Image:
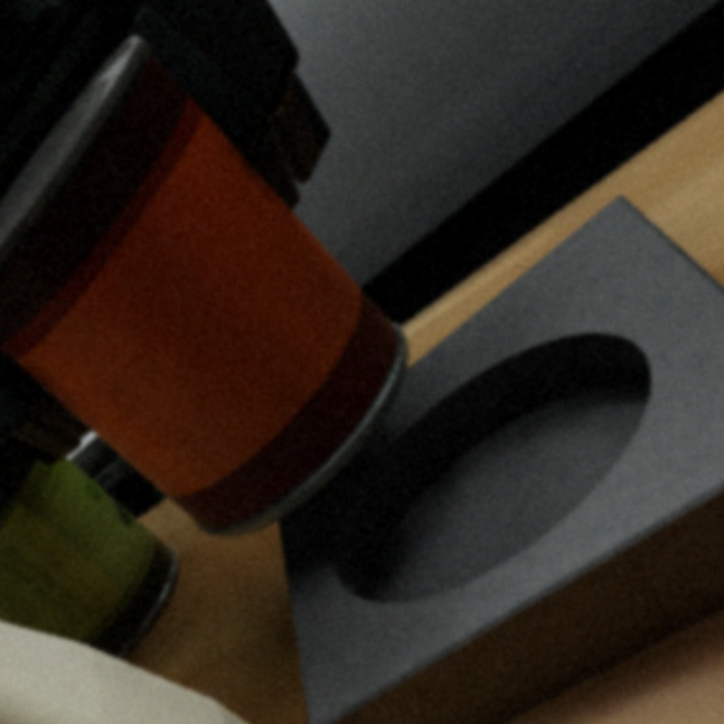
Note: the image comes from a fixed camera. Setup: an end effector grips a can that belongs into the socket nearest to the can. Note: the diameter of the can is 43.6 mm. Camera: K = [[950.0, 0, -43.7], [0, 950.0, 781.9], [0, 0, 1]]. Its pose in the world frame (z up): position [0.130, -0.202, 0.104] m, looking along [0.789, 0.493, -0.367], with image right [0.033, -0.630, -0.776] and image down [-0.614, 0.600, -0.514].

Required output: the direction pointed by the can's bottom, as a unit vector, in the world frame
[0.01, -0.01, -1.00]

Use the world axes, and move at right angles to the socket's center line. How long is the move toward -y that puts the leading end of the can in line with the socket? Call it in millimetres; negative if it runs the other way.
14.6

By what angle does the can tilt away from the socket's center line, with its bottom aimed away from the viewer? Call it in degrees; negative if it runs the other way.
0

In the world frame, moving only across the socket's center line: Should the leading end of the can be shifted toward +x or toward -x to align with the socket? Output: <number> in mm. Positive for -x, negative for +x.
26.7

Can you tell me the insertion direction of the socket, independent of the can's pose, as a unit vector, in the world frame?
[0.00, 0.00, -1.00]

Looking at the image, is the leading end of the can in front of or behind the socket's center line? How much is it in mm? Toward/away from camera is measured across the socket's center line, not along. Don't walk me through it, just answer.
26.8 mm behind

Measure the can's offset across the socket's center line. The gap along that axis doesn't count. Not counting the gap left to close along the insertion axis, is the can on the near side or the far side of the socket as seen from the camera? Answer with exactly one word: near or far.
far

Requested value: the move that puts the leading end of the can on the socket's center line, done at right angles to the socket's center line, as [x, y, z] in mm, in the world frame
[-26.7, -14.6, 0.0]

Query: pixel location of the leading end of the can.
(295,435)

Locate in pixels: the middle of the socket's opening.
(471,470)

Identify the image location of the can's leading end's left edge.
(201,527)

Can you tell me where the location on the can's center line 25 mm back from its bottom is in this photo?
(196,338)

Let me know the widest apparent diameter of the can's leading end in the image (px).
281

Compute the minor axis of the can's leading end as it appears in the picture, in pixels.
104

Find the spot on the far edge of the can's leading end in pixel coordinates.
(266,398)

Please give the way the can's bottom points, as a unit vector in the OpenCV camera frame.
[0.78, 0.51, 0.37]

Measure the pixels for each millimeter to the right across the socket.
7.9

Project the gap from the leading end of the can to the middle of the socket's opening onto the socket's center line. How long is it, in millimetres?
12.2 mm

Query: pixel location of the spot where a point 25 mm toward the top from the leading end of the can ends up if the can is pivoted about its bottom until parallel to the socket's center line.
(197,337)

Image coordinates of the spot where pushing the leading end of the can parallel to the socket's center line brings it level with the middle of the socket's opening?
(339,479)
